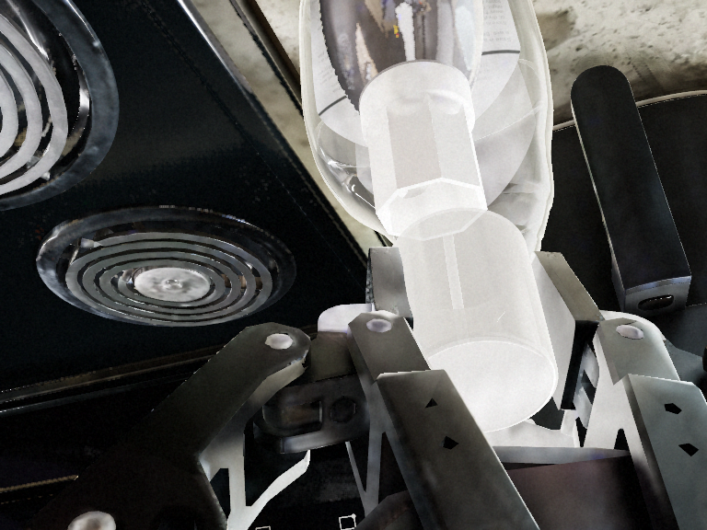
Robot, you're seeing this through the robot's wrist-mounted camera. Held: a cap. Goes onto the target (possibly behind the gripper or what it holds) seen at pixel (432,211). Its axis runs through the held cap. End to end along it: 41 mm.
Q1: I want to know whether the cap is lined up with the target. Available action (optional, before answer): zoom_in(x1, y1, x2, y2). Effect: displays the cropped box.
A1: zoom_in(180, 120, 580, 520)
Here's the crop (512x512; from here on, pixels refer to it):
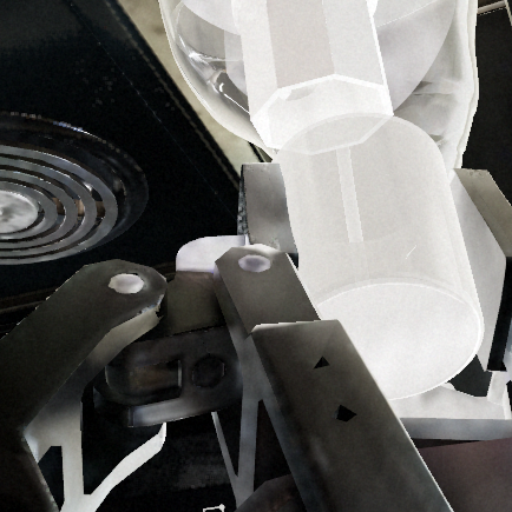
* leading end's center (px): [354, 183]
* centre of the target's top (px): [322, 117]
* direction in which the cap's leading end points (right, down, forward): [-0.01, -0.66, 0.75]
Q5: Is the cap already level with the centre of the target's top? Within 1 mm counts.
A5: no
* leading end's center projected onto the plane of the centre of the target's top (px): [343, 119]
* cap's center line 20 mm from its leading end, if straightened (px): [370, 274]
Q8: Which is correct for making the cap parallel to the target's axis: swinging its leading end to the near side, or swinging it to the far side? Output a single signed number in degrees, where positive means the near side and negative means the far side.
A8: 20
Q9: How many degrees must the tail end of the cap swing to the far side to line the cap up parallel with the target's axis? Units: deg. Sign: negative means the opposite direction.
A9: 20
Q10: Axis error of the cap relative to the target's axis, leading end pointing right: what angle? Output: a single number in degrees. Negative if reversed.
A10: 0
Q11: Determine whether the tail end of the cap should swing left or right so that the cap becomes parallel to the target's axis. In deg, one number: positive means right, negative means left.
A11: 0
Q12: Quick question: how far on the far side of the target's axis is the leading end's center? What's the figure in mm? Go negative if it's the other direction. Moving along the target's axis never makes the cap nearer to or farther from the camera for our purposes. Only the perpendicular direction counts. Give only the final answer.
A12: 2.2
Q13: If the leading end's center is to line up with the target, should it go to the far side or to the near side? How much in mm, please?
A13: 2.2 mm to the near side
